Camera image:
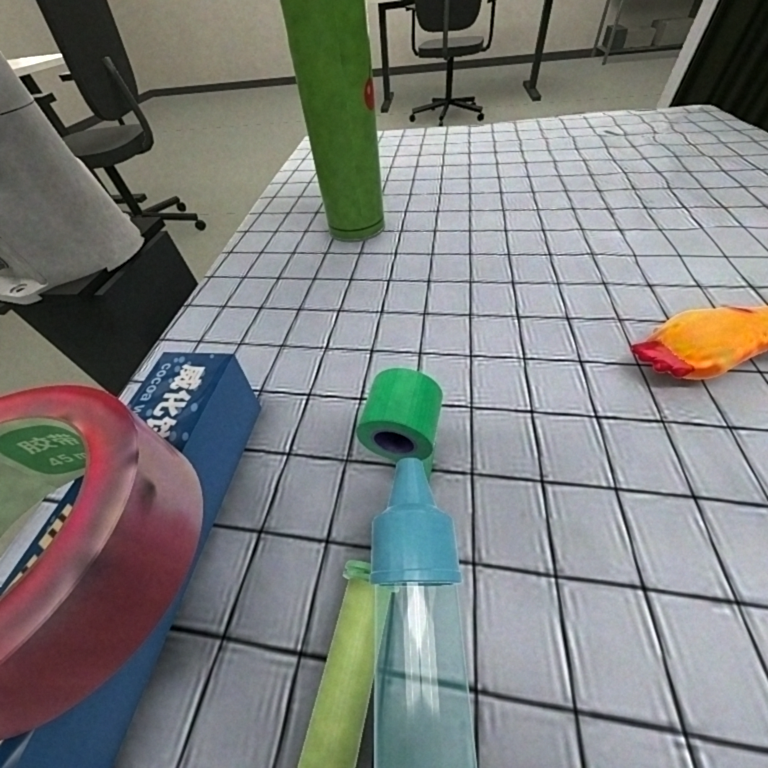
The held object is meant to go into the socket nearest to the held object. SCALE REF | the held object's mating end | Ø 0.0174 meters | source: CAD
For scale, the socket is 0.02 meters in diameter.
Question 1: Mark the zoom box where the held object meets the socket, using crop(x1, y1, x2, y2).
crop(300, 340, 510, 550)
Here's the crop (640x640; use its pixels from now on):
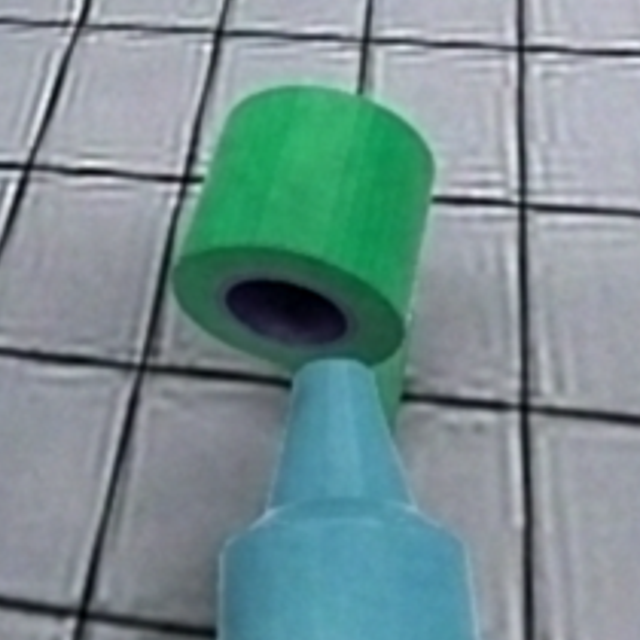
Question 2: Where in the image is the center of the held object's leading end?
[333, 370]
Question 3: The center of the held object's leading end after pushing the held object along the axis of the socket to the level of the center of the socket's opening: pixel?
[346, 311]
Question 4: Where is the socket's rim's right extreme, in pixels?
[347, 329]
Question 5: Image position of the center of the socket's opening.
[285, 313]
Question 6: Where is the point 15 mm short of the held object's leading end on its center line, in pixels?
[338, 473]
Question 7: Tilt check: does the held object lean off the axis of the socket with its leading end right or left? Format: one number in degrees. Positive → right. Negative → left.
-15
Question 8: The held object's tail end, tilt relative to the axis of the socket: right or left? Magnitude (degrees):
right, 15°
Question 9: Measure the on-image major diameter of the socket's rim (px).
126 px
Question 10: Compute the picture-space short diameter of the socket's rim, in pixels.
59 px
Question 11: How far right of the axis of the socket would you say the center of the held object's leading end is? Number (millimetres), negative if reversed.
9.1
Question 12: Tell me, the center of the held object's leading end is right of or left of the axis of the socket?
right
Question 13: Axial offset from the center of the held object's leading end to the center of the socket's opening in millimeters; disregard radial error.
10.0 mm
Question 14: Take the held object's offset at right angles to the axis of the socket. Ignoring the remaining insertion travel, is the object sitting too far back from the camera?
No.
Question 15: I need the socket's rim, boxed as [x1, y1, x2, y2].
[225, 278, 347, 344]
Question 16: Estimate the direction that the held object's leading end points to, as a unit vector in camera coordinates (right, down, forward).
[-0.01, -0.84, 0.54]
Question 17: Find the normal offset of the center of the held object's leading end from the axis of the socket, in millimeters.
10.6 mm
